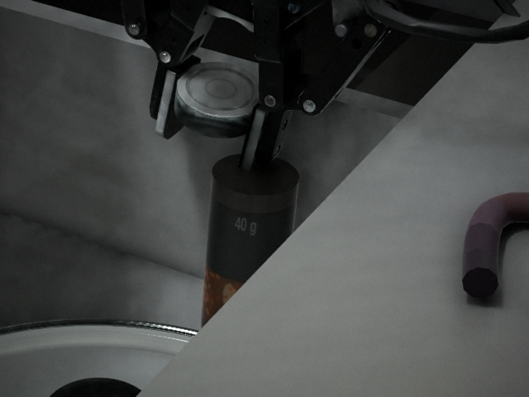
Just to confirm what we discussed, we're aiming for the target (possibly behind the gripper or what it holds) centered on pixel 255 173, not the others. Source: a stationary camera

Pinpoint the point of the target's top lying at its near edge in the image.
(254, 195)
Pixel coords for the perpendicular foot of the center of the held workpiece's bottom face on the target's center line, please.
(259, 131)
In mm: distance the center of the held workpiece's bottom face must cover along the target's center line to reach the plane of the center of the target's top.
22 mm
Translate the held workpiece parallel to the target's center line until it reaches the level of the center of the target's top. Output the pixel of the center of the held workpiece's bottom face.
(214, 151)
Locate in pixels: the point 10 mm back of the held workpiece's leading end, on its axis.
(220, 93)
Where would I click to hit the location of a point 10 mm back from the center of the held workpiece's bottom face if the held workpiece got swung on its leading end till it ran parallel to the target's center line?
(219, 90)
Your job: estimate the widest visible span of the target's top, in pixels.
87 px
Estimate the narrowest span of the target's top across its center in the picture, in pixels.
42 px
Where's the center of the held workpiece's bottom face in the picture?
(217, 110)
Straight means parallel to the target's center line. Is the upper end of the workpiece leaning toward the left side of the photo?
No
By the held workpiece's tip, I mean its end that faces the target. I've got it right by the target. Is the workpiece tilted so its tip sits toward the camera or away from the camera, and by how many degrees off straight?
Tip away from the camera, 12°
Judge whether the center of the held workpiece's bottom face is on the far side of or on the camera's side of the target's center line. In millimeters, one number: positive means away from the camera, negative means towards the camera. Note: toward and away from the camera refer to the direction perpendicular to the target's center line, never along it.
18
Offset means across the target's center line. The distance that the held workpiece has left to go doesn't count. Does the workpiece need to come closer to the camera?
Yes.
